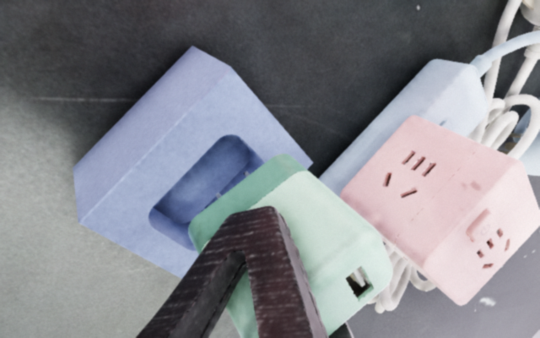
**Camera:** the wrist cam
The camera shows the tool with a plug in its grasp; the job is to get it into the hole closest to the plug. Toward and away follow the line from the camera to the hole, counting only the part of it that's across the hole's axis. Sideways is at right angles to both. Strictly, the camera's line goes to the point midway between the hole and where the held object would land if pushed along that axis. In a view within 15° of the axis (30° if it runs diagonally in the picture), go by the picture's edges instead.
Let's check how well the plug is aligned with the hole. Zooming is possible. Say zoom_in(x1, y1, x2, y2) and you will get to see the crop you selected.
zoom_in(130, 20, 430, 320)
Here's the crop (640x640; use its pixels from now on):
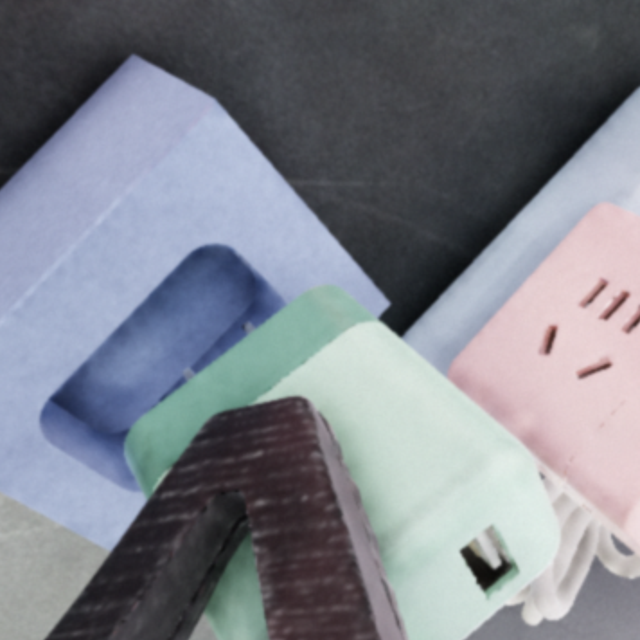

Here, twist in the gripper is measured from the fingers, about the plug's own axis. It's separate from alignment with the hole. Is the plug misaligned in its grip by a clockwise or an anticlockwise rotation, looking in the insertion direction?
Clockwise

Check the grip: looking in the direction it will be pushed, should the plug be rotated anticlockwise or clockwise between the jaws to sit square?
It should be rotated anticlockwise between the jaws.

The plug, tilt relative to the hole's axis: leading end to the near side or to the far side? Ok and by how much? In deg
near side, 4 deg

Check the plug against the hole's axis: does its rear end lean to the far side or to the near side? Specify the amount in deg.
far side, 4 deg

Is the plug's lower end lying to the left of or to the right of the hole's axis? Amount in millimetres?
right, 8 mm

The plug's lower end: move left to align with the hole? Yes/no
yes

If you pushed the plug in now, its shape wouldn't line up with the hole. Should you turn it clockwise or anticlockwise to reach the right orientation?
Turn it anticlockwise.

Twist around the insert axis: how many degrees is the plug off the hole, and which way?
10°, clockwise

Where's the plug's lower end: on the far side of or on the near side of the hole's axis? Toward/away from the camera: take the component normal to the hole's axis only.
near side

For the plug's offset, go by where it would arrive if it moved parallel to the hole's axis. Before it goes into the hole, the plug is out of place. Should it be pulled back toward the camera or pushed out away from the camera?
Pushed out

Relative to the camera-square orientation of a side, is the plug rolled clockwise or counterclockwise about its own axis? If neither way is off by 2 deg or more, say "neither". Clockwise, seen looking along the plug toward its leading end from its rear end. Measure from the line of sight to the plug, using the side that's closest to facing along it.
neither
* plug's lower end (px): (219, 352)
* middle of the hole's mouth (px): (178, 374)
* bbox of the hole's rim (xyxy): [21, 227, 314, 503]
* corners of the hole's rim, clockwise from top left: (213, 227), (314, 328), (146, 503), (21, 426)
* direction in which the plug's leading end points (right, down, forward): [-0.47, -0.47, 0.75]
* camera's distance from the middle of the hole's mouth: 14.6 cm
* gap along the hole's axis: 6 mm
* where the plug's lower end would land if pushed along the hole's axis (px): (207, 337)
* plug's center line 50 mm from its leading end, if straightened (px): (372, 535)
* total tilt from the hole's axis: 4 deg
